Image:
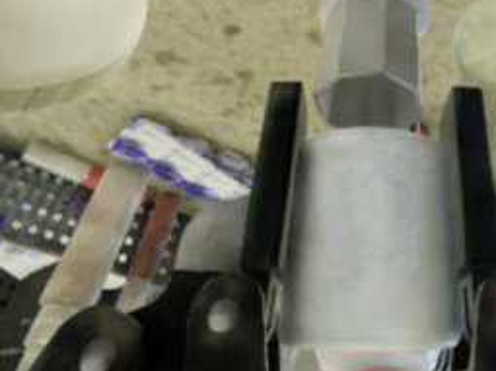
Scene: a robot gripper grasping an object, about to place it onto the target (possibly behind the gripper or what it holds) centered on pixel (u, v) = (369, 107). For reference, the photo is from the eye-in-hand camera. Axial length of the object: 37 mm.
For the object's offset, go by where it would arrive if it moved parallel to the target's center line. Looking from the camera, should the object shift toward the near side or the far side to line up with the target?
Far side
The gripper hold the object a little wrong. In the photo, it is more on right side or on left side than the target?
Right side
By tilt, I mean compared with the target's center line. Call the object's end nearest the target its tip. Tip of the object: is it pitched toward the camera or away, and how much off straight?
Toward, 13.0°
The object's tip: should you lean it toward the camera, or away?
away
